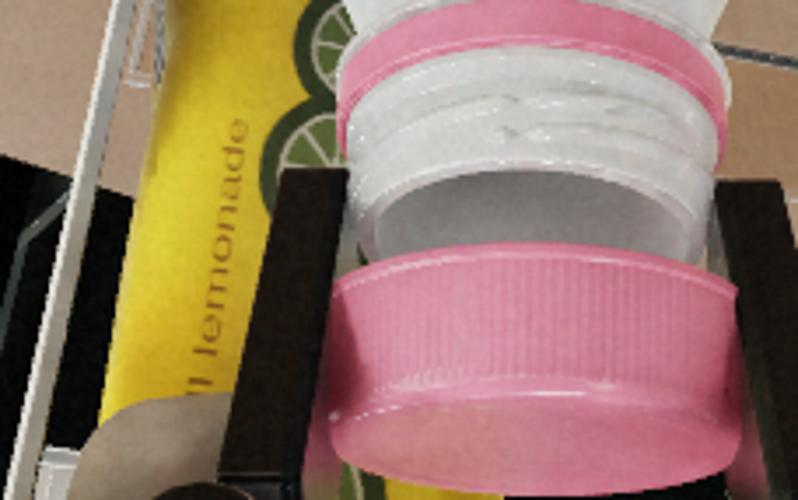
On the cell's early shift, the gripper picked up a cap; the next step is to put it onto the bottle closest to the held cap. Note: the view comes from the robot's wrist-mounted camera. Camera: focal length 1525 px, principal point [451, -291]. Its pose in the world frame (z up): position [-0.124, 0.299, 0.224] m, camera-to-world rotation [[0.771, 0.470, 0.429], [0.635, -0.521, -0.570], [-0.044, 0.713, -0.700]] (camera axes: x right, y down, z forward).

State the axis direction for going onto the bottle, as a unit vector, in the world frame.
[0.00, 0.00, -1.00]
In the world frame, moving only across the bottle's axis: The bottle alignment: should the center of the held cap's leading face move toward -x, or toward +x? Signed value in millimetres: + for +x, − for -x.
-0.3
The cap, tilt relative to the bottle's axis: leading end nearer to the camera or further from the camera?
nearer
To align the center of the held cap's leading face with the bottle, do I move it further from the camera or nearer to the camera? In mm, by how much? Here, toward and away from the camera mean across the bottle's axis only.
0.1 mm further
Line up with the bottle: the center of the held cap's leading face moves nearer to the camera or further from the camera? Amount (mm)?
0.1 mm further
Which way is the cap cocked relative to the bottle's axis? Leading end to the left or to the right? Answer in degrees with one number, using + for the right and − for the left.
-1
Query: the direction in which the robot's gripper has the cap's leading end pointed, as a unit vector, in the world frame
[-0.08, 0.07, -0.99]
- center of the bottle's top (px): [529, 245]
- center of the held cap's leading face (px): [533, 316]
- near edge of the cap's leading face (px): [534, 240]
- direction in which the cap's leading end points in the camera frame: [0.02, -0.78, 0.62]
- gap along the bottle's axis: 7.0 mm
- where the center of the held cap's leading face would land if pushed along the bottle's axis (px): [534, 245]
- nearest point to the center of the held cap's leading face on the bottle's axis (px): [529, 316]
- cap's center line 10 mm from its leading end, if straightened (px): [532, 425]
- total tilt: 6°
